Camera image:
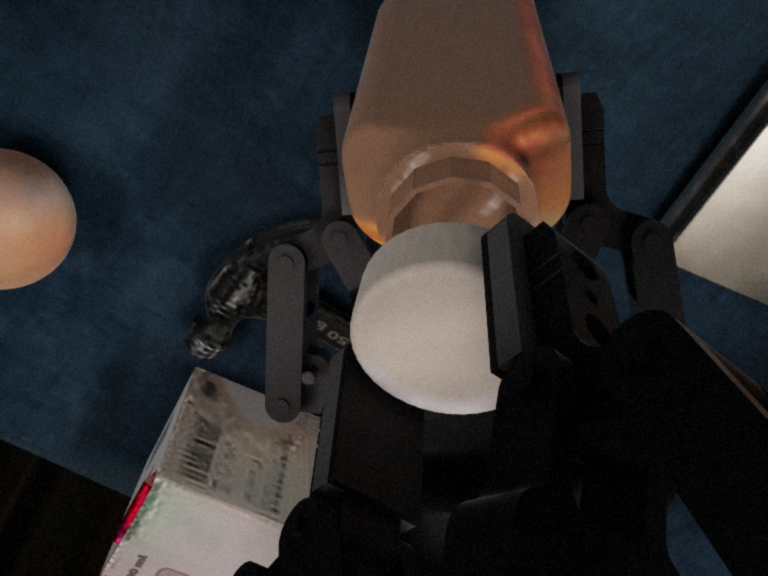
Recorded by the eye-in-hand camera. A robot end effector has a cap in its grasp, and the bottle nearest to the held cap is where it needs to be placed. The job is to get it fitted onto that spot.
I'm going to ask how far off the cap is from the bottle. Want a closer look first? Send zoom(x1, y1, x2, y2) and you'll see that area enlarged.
zoom(280, 60, 660, 440)
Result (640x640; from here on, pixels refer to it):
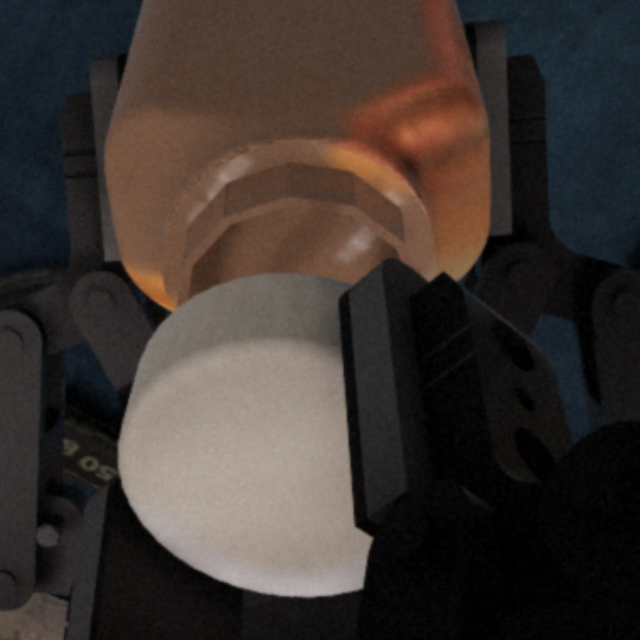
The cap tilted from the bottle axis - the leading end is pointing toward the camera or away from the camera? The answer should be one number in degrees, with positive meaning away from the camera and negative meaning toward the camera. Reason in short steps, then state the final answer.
Leading end at (294, 404)
10 mm back along its center line: (287, 455)
If it were straight, that would be at (294, 452)
The difference has a component of 2.7 px away from the camera
At about 6.42 px/mm, that's 2.7 / 6.42 = 0.4 mm
Its tail end leans asin(0.4 / 10) = 2° that way, so its leading end points toward the camera
Answer: -2
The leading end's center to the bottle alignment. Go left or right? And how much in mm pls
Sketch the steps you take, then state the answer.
Leading end at (294, 404), bottle at (298, 306)
Gap along the axis ≈ 24.1 mm
Pushed straight on, it lands at (294, 303)
Its miss has a component of 3.7 px left
Scale that way ≈ 7.03 px/mm
Offset = 3.7 / 7.03 = 0.5 mm
Answer: right, 0.5 mm
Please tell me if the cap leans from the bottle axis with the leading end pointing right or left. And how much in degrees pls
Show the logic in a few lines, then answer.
Leading end at (294, 404)
10 mm back along its center line: (287, 455)
If it were straight, that would be at (294, 452)
The difference has a component of 6.3 px left
At about 8.24 px/mm, that's 6.3 / 8.24 = 0.8 mm
Its tail end leans asin(0.8 / 10) = 5° that way, so its leading end points right
Answer: right, 5°
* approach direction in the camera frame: [0.08, -0.58, 0.81]
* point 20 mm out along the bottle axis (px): (298, 388)
